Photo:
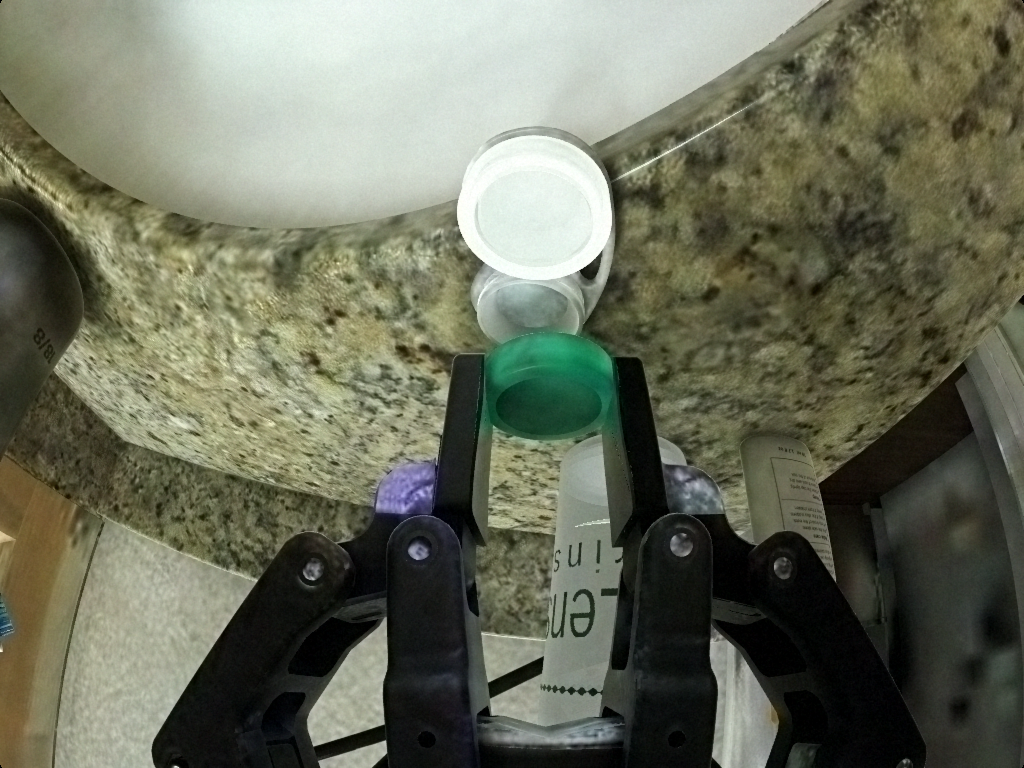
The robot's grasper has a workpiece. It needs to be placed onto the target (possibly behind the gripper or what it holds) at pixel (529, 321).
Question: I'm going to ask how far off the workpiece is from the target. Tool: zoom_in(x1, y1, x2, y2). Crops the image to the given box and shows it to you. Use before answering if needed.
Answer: zoom_in(400, 200, 670, 470)
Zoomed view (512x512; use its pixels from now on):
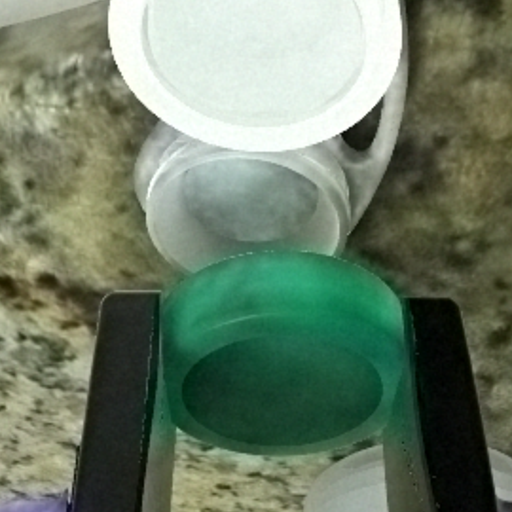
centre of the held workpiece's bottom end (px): (281, 334)
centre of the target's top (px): (246, 229)
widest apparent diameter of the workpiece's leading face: 250 px
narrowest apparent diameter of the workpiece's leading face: 153 px
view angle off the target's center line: 46 degrees
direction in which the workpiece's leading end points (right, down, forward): [0.03, -0.80, 0.59]
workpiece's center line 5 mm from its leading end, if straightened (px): (278, 367)
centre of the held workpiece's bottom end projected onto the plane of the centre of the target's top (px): (287, 248)
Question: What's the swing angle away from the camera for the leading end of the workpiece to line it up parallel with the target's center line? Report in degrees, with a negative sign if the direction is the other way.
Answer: -1
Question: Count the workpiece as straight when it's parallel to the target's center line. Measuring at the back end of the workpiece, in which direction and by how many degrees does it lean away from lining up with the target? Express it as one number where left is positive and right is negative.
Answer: -5°
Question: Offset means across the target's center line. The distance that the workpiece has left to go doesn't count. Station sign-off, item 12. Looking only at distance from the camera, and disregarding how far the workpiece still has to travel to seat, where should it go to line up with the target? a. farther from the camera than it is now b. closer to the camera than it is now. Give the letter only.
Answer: b
